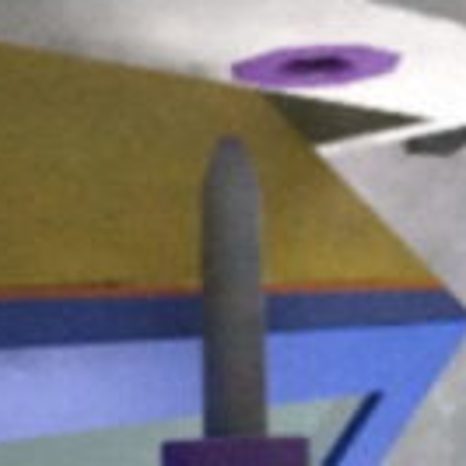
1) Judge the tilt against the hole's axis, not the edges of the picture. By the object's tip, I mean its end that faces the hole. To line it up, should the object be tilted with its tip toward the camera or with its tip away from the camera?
Tilt it 6° with its tip toward the camera.
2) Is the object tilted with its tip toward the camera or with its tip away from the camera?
It's tilted 6° with its tip away from the camera.
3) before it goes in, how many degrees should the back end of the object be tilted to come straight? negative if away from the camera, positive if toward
-6°
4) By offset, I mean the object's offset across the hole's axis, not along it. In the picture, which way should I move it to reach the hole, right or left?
right
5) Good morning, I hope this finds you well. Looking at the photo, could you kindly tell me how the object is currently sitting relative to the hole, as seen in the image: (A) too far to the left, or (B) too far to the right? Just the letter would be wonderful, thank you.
A
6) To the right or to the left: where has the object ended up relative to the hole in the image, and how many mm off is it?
To the left, 9.2 mm
